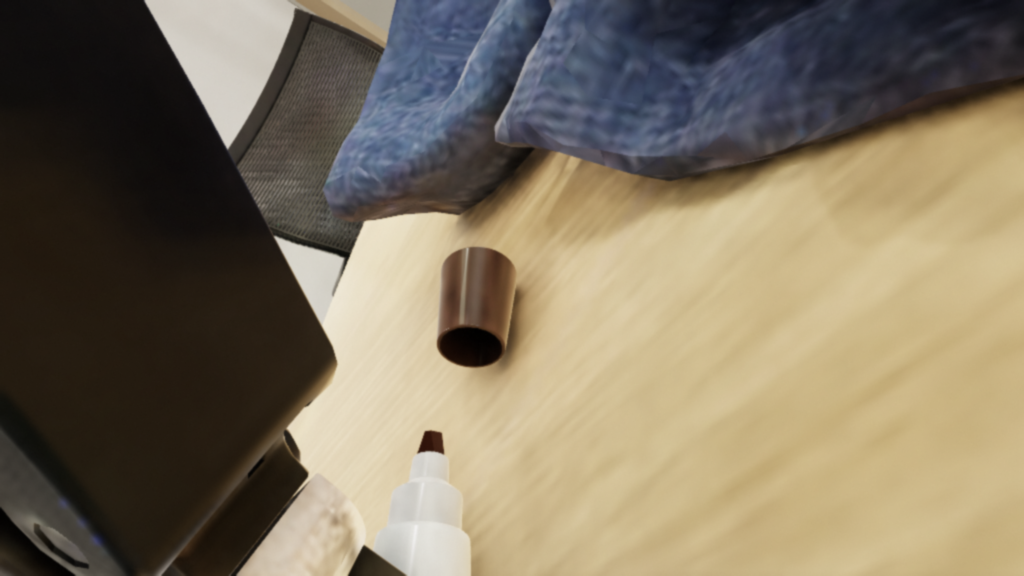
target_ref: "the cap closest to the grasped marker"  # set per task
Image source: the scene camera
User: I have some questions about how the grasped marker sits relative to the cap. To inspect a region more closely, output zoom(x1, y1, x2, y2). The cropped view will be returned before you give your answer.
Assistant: zoom(280, 216, 640, 576)
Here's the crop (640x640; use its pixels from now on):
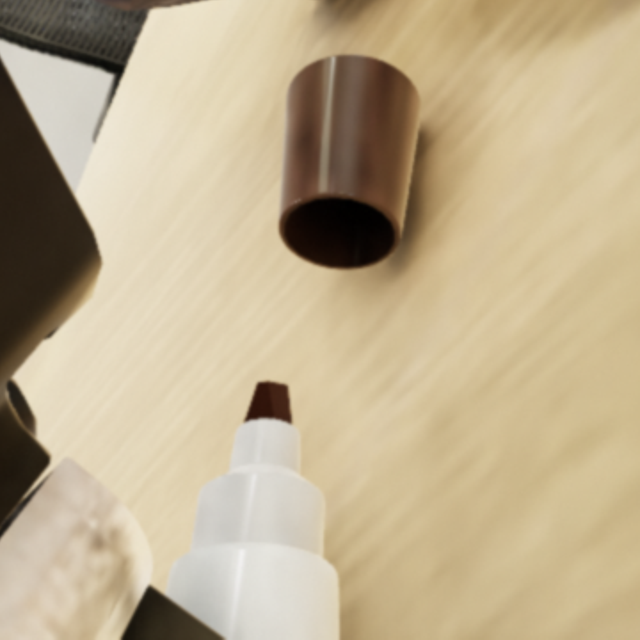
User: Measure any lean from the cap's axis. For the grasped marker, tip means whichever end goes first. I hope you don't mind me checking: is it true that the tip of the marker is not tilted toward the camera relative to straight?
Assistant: No
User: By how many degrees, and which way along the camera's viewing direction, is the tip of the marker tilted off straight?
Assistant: 2° toward the camera
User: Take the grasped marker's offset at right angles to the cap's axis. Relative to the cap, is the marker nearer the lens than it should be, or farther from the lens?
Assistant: Nearer
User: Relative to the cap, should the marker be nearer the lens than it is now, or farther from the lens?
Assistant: Farther
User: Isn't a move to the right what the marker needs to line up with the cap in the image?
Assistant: Yes
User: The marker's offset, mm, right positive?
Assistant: -5 mm
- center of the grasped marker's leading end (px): [275, 378]
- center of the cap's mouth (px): [339, 233]
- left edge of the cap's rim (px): [283, 227]
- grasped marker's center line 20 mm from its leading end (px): [258, 568]
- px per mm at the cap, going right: 8.0
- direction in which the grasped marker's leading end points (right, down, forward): [0.00, -0.74, 0.67]
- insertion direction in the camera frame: [0.04, -0.72, 0.70]
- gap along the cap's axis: 22 mm
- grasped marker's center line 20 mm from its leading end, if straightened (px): [248, 564]
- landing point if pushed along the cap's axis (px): [299, 216]
